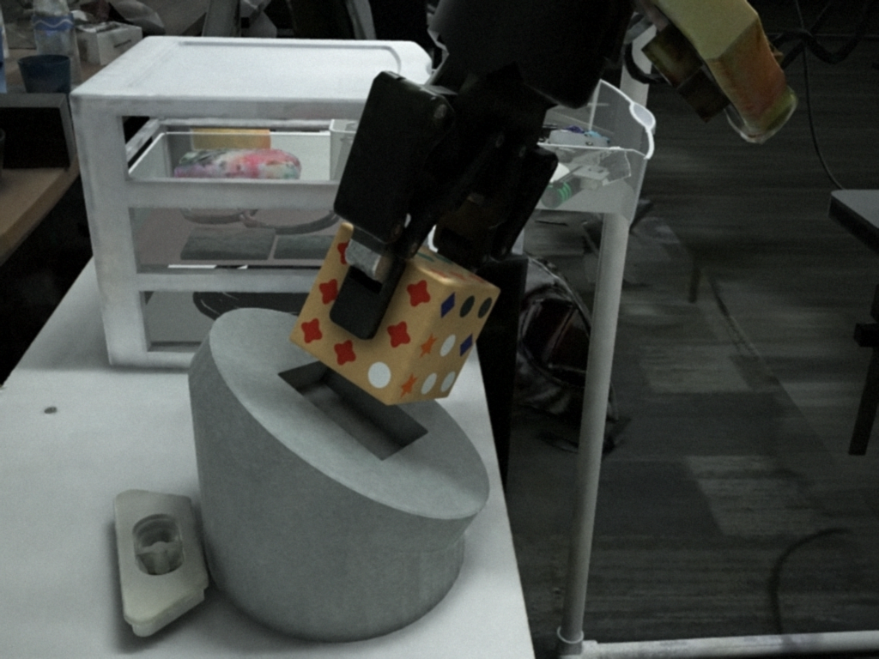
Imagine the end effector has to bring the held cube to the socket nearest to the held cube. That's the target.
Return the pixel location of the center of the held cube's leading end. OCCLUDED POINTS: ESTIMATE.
(369, 370)
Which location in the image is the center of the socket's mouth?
(356, 404)
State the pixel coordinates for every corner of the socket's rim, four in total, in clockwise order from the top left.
(276, 373), (335, 355), (429, 431), (381, 461)
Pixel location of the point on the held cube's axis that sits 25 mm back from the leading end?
(393, 321)
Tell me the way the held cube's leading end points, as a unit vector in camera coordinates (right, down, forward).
[-0.43, 0.88, 0.21]
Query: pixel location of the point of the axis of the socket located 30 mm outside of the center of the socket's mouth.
(391, 353)
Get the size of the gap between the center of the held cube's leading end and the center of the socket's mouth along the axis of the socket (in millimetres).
18
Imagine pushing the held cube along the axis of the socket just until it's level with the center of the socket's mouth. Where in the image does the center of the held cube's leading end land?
(349, 400)
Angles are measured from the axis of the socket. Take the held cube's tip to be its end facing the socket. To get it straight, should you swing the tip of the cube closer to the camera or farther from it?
farther
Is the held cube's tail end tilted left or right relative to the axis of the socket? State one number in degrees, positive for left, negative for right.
+8
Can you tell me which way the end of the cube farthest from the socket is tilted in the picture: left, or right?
Left
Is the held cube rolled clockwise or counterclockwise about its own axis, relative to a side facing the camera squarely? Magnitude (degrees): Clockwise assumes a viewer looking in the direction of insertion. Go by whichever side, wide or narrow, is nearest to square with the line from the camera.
26° clockwise
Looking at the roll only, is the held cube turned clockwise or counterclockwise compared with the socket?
Clockwise
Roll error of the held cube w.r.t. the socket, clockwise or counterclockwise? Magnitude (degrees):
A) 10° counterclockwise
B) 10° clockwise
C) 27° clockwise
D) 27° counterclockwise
B
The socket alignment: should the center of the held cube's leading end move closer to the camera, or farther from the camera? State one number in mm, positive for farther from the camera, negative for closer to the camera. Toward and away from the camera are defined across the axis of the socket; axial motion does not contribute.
+2
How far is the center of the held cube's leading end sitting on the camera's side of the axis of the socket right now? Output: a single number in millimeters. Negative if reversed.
+2
